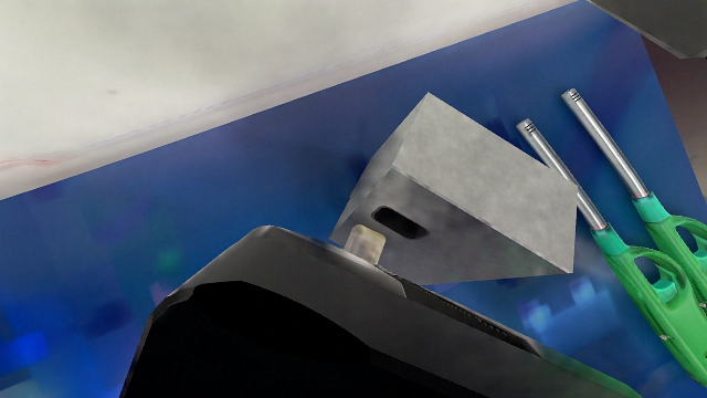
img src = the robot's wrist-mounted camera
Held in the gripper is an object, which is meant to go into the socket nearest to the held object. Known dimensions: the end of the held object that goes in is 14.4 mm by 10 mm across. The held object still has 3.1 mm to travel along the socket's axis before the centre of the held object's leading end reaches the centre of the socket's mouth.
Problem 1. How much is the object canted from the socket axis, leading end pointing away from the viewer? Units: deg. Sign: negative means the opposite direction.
-4

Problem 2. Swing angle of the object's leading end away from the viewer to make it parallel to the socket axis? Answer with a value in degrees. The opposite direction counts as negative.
4
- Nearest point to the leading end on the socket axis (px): (395, 231)
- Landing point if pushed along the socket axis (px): (372, 224)

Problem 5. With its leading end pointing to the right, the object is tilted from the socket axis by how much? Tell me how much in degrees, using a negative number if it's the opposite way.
-4
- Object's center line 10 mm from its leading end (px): (361, 252)
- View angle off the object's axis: 73°
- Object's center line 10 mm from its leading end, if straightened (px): (360, 251)
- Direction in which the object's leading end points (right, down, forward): [0.37, -0.85, 0.38]

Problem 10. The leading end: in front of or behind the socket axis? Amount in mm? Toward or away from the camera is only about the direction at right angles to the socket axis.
11.4 mm behind
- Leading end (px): (369, 230)
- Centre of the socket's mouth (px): (398, 224)
